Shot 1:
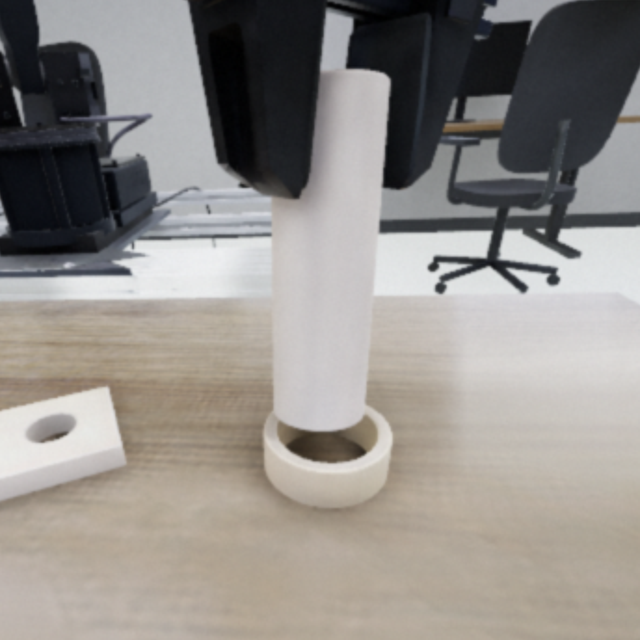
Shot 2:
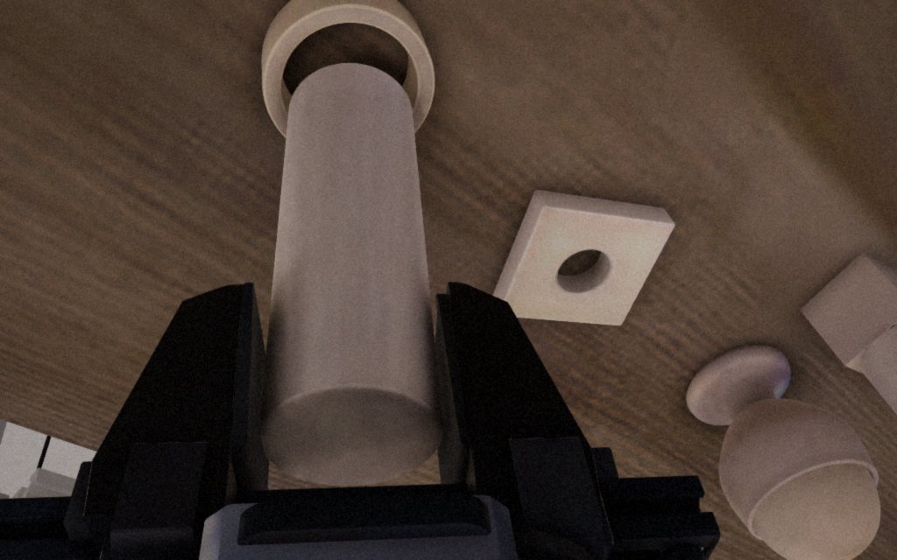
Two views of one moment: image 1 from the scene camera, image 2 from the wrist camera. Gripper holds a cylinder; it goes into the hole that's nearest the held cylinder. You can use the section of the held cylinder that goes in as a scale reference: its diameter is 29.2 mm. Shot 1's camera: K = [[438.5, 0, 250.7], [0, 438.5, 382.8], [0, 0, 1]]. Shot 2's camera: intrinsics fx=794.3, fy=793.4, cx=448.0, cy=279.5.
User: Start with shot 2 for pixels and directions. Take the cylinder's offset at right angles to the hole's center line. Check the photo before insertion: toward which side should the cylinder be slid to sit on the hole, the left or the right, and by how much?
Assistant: The right, 1 mm

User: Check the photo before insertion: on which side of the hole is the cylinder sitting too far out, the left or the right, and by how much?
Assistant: The left, 1 mm

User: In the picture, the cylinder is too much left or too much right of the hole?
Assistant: Too much left

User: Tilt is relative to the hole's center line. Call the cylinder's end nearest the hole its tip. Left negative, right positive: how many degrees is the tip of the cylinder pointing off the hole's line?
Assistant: 6°

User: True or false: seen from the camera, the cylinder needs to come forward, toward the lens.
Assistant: True

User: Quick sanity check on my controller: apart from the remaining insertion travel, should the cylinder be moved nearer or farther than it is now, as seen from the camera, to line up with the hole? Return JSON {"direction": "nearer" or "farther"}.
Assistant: {"direction": "nearer"}

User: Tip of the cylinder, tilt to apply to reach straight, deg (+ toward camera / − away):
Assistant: -5°

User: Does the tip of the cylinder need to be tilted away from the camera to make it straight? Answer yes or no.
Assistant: yes

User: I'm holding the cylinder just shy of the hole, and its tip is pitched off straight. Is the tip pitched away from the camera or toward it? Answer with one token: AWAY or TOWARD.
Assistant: TOWARD
